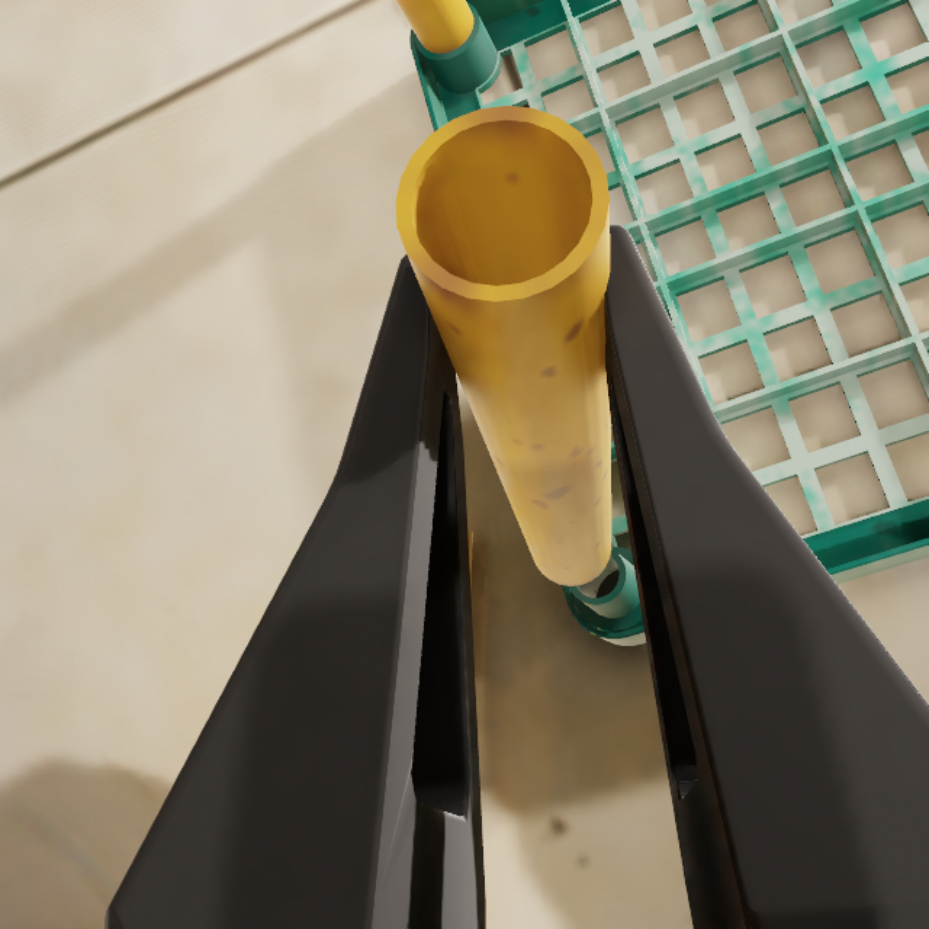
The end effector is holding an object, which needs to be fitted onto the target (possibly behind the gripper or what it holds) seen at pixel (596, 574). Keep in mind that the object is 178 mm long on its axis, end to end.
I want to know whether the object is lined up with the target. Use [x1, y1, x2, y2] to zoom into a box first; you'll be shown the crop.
[460, 440, 680, 660]
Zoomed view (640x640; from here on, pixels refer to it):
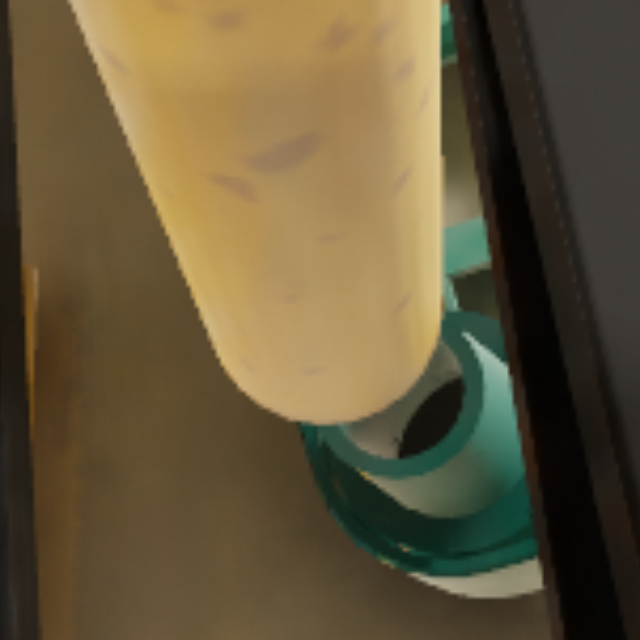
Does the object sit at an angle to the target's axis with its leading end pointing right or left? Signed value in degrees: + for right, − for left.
-11.7
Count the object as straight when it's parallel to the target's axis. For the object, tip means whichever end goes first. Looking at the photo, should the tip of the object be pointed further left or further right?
It should be pointed further right.
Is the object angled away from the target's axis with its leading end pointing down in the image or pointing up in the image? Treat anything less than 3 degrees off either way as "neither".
neither
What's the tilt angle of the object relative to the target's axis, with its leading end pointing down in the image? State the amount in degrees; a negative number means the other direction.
-1.5
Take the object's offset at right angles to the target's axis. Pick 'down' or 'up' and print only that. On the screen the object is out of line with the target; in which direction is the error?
up
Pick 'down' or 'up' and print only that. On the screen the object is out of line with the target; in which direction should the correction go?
down
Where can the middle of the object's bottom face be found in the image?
(324, 309)
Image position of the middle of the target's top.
(397, 391)
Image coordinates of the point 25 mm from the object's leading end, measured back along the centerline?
(312, 252)
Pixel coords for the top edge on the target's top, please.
(394, 304)
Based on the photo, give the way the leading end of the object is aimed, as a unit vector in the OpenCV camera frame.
[0.13, 0.25, 0.96]
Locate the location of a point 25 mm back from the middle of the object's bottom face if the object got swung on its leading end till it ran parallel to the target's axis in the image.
(246, 247)
